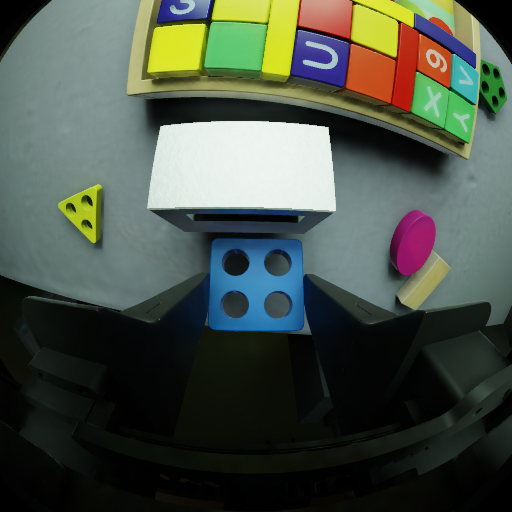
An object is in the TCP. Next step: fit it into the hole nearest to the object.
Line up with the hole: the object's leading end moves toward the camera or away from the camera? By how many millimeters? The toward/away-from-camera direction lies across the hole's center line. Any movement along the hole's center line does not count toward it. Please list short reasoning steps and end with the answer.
Leading end at (256, 240), hole at (245, 217)
Gap along the axis ≈ 7.6 mm
Pushed straight in, it lands at (257, 225)
Its miss has a component of 7.7 px away from the camera
Scale that way ≈ 0.44 px/mm
Offset = 7.7 / 0.44 = 17.5 mm
=> Toward, 17.5 mm
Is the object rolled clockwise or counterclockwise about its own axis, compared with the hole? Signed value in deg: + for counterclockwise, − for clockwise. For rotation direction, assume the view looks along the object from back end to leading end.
+1
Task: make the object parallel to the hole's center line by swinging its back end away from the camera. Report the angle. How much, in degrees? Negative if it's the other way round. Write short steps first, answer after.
If it were straight, the object would be seen about 82° from end-on
It's seen about 72° from end-on
Its back end leans 82 - 72 = 10° toward the camera, so its leading end points away from the camera
=> +10
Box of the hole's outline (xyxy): [185, 214, 305, 222]
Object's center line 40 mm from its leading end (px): (256, 322)
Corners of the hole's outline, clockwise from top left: (185, 214), (305, 216), (298, 222), (193, 221)
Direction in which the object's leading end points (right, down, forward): [0.01, -0.97, 0.24]
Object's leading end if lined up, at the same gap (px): (244, 235)
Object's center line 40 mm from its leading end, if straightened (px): (255, 320)
